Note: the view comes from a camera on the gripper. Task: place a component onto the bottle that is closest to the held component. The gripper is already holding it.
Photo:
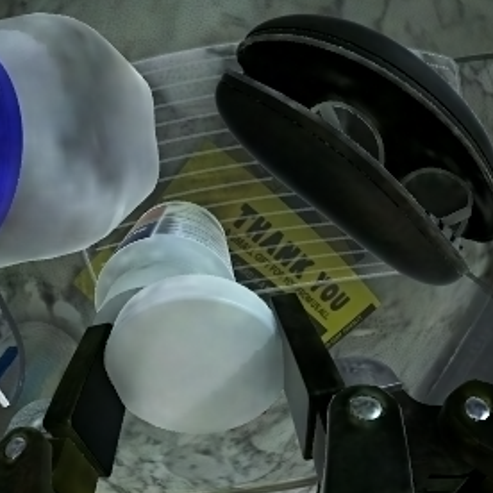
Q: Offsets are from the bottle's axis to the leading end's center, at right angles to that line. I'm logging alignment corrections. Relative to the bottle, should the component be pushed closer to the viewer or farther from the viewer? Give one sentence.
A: It should be pushed farther from the viewer.

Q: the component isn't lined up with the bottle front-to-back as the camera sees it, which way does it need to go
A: back, away from the camera

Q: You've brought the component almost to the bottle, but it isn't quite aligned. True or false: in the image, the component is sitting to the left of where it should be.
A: False
